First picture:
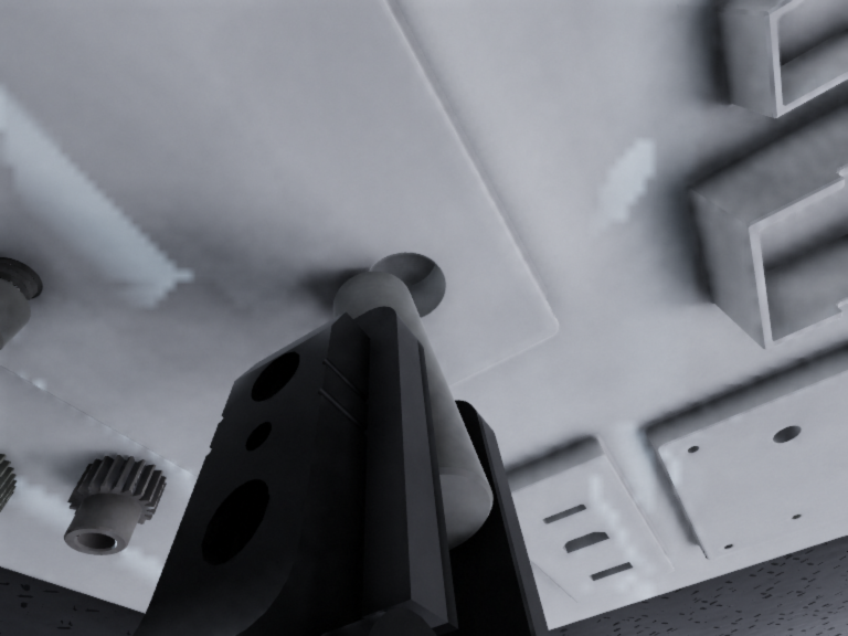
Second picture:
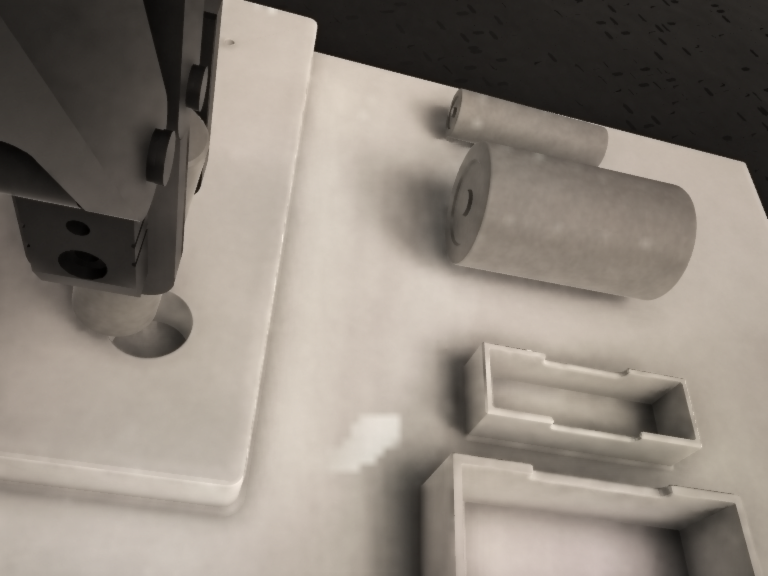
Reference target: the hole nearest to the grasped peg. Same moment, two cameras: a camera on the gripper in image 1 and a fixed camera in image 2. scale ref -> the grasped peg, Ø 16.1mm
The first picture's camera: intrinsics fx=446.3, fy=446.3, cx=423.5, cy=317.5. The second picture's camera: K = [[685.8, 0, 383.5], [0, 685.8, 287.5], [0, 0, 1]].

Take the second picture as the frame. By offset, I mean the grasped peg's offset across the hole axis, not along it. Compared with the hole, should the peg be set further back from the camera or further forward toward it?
Further forward

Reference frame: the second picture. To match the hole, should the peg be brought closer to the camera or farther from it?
Closer

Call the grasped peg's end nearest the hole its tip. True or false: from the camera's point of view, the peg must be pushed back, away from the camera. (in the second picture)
False

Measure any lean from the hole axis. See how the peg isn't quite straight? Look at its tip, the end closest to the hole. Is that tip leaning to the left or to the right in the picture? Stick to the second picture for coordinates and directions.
Left

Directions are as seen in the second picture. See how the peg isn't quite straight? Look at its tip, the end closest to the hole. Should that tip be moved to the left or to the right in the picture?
Right

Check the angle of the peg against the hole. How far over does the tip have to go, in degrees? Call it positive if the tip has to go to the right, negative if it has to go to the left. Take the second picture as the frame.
+9°

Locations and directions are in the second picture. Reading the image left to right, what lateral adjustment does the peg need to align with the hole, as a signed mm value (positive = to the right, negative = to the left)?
+6 mm
